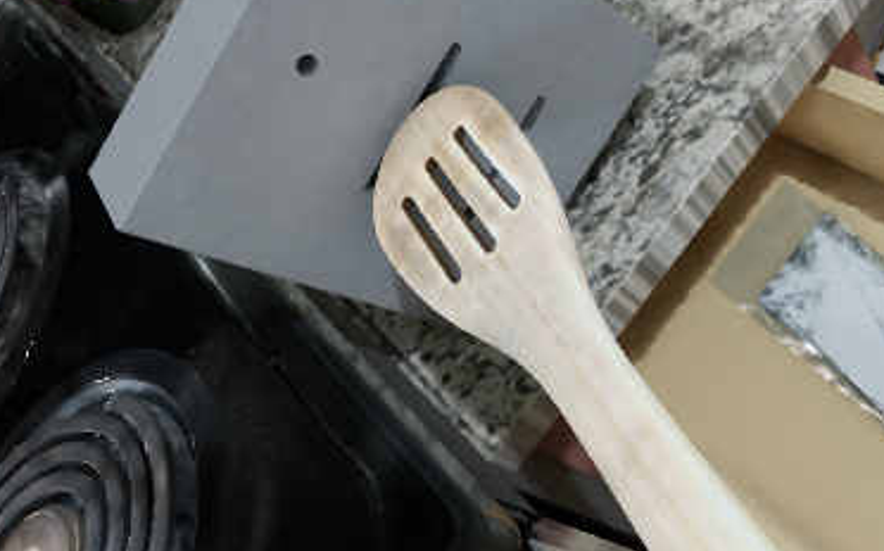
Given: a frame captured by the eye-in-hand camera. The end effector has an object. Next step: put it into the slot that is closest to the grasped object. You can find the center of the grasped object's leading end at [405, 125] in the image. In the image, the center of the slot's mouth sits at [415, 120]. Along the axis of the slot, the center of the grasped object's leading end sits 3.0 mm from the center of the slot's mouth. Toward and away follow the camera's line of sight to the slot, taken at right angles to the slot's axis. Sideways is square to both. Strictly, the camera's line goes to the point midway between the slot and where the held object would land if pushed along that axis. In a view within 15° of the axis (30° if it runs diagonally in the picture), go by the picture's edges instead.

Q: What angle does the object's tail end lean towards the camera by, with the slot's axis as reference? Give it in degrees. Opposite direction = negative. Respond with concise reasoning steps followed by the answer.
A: Leading end at [405, 125]
50 mm back along its center line: [464, 211]
If it were straight, that would be at [484, 196]
The difference has a component of 3.2 px closer to the camera
At about 2.57 px/mm, that's 3.2 / 2.57 = 1.2 mm
Its tail end leans asin(1.2 / 50) = 1° that way, so its leading end points farther from the camera
Answer: 1

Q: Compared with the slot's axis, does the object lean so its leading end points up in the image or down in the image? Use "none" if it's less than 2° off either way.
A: Up

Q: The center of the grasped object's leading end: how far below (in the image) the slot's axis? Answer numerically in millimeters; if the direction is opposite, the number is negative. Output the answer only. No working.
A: 3.3

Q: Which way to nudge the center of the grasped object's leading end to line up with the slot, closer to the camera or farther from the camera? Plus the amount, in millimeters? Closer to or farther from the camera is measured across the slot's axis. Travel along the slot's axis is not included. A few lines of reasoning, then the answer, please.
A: Leading end at [405, 125], slot at [415, 120]
Gap along the axis ≈ 3.0 mm
Pushed straight in, it lands at [401, 121]
Its miss has a component of 9.9 px closer to the camera
Scale that way ≈ 2.51 px/mm
Offset = 9.9 / 2.51 = 3.9 mm
Answer: 3.9 mm farther
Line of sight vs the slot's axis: 37°
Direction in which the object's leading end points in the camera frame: [-0.45, -0.59, 0.67]
